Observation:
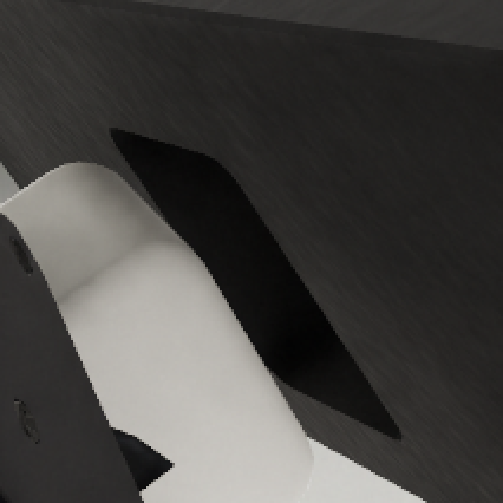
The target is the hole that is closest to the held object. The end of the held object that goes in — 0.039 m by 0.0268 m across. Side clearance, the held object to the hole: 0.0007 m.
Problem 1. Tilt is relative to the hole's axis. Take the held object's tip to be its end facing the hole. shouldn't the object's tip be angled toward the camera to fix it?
no

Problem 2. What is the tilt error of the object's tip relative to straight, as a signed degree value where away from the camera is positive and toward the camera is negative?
-8°

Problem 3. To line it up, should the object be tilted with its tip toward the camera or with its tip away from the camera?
Tilt it 8° with its tip away from the camera.

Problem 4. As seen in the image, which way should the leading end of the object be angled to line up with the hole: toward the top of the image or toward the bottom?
top
